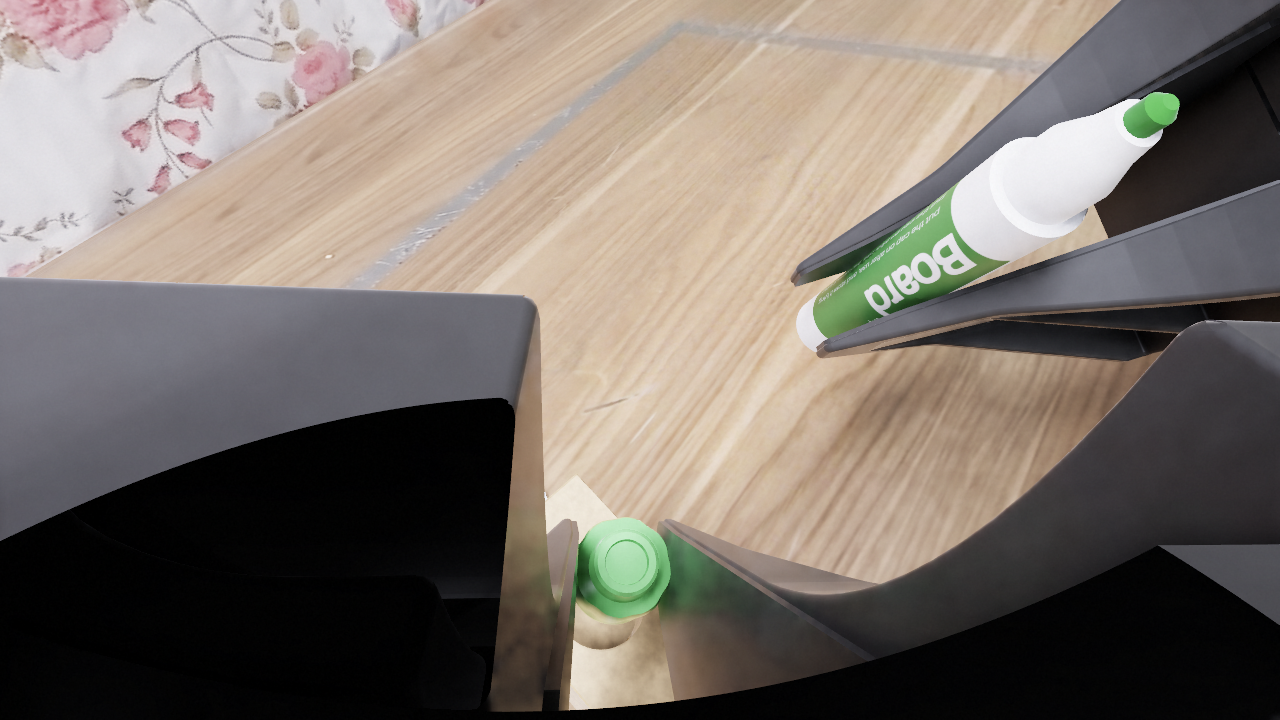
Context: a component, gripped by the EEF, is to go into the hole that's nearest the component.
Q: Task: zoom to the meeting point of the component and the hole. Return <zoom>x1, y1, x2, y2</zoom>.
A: <zoom>490, 490, 720, 720</zoom>
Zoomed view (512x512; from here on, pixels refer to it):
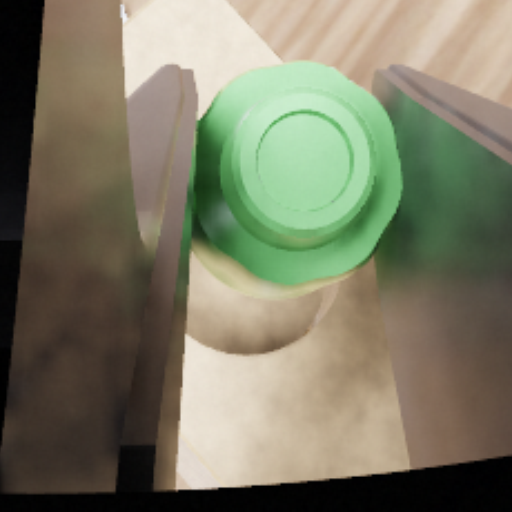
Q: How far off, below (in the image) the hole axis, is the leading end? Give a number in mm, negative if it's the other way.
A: 0.0
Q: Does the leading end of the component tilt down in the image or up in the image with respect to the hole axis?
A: up
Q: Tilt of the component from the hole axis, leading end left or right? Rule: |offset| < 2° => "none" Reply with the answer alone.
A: none
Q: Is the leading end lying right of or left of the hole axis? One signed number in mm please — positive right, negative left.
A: -0.2
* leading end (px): [275, 194]
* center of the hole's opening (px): [247, 248]
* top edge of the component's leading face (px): [277, 95]
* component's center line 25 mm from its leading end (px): [302, 163]
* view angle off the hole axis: 10°
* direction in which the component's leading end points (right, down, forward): [-0.11, 0.39, 0.92]
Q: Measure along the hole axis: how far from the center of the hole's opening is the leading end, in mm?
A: Can't tell exactly when looking along the axis: probably 26 to 44 mm. A side view would help.
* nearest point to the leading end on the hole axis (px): [278, 195]
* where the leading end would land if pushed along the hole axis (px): [245, 247]
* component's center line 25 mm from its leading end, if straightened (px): [310, 132]
